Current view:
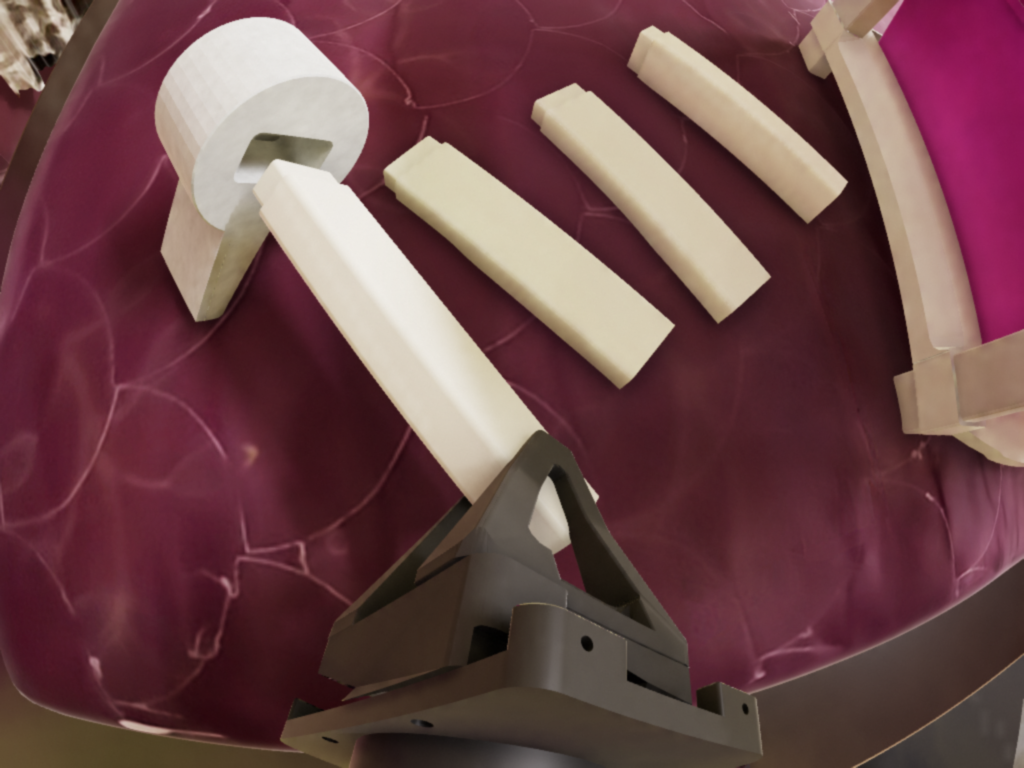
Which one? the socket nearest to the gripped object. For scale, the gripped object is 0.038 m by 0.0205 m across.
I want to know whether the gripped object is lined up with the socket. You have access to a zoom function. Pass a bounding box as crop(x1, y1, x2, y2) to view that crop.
crop(160, 100, 610, 550)
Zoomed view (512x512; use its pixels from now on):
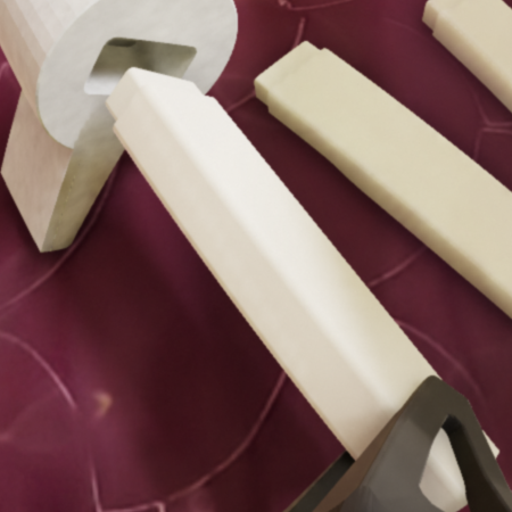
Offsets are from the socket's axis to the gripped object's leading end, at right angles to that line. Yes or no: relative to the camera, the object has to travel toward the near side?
Yes
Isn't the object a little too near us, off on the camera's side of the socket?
No
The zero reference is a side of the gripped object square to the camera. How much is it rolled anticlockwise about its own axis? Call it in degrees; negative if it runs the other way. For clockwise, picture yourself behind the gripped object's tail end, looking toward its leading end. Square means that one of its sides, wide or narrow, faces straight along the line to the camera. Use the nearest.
27
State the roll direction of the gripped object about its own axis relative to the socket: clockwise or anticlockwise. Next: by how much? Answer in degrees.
Clockwise, 9°
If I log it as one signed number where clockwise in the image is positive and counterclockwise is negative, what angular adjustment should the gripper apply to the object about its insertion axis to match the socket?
-9°
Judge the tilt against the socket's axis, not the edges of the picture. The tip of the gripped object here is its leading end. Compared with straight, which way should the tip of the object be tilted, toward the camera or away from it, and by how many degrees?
Away from the camera, 2°
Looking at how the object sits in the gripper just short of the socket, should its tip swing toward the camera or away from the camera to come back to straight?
Its tip should swing 2° away from the camera.
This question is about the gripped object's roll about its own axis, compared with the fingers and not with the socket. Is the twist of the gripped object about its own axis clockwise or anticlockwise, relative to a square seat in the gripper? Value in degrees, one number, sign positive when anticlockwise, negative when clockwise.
-9
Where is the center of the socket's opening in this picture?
x=142, y=69
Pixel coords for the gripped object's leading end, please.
x=151, y=93
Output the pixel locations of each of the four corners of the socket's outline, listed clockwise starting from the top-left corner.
x=108, y=36, x=200, y=47, x=170, y=97, x=80, y=94
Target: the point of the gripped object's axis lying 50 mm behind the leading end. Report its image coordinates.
x=228, y=196
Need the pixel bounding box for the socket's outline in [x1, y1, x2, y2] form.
[80, 36, 200, 97]
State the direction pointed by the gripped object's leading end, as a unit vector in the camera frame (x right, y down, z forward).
[-0.63, -0.77, 0.10]
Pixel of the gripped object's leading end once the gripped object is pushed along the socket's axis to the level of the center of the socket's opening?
x=138, y=75
